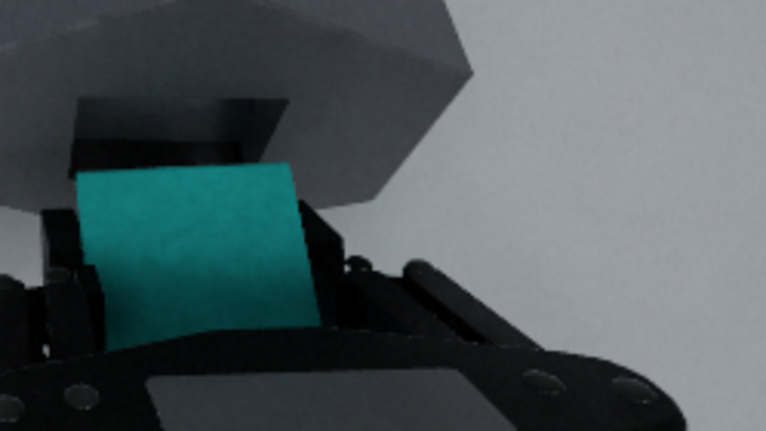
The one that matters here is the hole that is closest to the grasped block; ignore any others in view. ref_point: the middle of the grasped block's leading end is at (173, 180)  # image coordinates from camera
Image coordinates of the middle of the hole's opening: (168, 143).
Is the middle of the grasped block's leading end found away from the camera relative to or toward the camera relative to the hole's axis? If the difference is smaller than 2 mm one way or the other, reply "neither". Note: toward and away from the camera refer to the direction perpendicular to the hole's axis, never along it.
neither
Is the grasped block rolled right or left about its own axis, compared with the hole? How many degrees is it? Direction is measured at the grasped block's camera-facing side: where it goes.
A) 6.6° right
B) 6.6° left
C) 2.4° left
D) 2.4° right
B
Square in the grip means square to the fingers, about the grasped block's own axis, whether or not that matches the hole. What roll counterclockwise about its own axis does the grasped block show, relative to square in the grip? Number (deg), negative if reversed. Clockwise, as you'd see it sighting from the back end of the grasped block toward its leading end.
9.1
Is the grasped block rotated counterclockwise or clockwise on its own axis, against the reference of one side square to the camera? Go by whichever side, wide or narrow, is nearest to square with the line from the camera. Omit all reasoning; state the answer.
clockwise
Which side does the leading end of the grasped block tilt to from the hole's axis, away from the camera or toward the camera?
toward
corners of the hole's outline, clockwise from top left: (78, 96), (289, 99), (247, 183), (67, 179)
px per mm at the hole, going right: 4.8
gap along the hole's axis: 8.2 mm
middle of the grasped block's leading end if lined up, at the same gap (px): (174, 180)
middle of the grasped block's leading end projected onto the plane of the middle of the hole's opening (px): (168, 143)
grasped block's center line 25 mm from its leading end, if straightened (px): (191, 306)
